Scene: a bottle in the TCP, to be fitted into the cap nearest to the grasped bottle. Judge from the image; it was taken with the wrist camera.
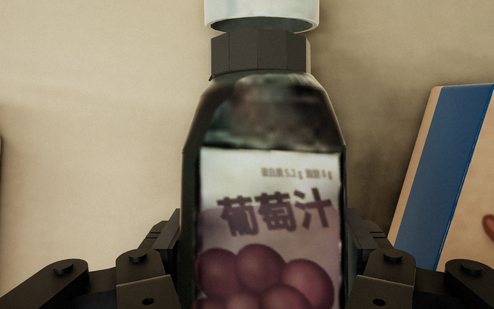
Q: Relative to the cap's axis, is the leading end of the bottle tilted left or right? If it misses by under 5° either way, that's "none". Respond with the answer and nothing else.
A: none

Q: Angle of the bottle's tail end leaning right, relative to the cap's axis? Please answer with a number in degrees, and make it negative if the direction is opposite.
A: 1

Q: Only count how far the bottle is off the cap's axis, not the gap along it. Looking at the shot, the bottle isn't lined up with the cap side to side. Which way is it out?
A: Left

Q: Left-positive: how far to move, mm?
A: -0.9 mm

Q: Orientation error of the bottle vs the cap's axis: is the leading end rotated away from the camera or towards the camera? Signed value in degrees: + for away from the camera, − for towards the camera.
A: 9

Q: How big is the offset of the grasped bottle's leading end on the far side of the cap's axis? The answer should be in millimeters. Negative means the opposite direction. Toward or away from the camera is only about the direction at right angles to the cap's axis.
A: -5.9

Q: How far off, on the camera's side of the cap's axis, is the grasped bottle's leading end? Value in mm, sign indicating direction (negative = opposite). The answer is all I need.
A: 5.9
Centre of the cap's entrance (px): (261, 26)
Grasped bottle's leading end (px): (259, 45)
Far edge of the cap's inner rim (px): (261, 34)
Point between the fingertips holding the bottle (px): (265, 234)
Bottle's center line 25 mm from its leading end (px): (259, 113)
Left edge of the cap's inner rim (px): (210, 26)
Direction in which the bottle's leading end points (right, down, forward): [-0.01, -1.00, 0.03]
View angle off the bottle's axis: 74°
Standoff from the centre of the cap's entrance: 7.6 mm
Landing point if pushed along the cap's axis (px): (259, 23)
